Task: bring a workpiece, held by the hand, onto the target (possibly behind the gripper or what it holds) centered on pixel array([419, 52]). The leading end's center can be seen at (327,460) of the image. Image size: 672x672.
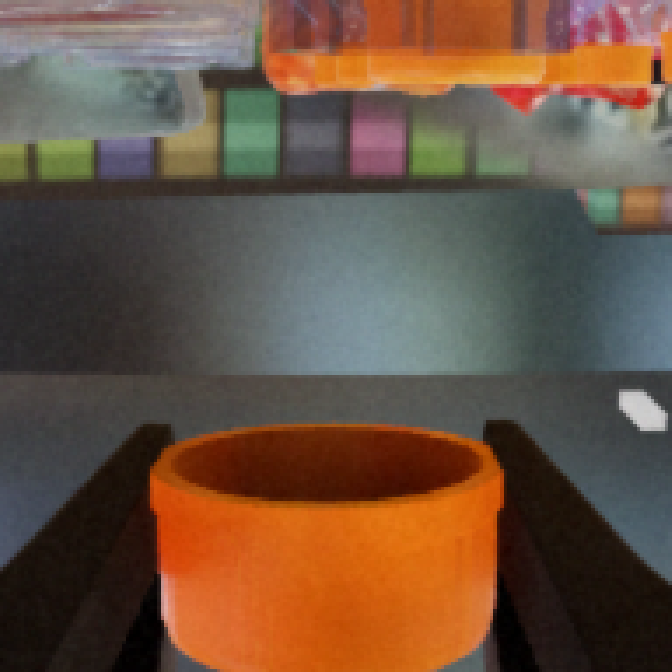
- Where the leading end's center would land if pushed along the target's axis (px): (326,51)
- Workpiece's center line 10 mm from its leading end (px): (327,566)

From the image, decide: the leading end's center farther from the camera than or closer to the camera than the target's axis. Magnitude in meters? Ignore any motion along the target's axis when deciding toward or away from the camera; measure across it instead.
Hard to tell from this view: probably between 0.0240 m closer and 0.0020 m farther. A closer look or another angle would help.

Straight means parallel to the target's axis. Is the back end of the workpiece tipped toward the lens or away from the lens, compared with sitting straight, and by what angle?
Toward the lens, 4°

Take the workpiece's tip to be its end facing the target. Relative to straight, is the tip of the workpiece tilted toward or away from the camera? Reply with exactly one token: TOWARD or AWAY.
AWAY

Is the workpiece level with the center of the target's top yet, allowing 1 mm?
No
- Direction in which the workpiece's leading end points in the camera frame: [-0.01, -1.00, -0.07]
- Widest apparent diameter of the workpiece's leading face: 356 px
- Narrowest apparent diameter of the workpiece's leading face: 86 px
